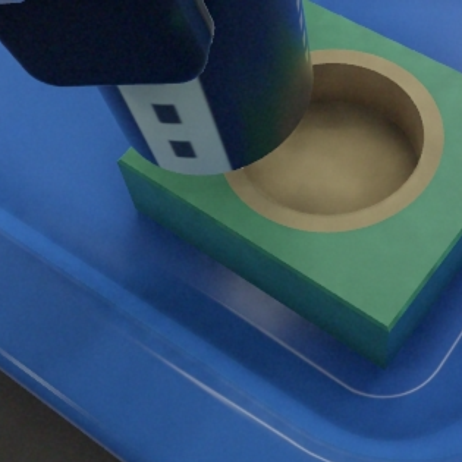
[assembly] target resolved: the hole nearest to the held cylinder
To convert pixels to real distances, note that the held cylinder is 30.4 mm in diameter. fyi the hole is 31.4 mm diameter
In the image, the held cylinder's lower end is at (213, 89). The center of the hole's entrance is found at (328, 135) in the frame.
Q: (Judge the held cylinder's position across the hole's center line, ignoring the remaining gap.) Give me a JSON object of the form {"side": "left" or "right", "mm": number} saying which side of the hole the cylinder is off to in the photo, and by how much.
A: {"side": "left", "mm": 17}

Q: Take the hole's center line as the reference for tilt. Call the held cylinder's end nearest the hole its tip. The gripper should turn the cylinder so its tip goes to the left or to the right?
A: So the tip goes to the left.

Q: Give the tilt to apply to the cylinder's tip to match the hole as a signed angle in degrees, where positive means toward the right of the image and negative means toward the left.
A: -4°

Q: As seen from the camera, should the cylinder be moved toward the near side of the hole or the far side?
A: far

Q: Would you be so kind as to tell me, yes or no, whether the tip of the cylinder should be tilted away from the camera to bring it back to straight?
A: No

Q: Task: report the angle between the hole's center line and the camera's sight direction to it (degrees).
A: 36

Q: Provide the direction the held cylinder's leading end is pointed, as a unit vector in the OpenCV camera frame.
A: [0.20, 0.38, 0.90]

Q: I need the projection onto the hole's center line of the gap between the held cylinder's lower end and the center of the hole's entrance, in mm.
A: 18

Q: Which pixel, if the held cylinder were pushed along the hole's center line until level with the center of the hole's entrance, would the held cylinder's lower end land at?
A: (227, 157)
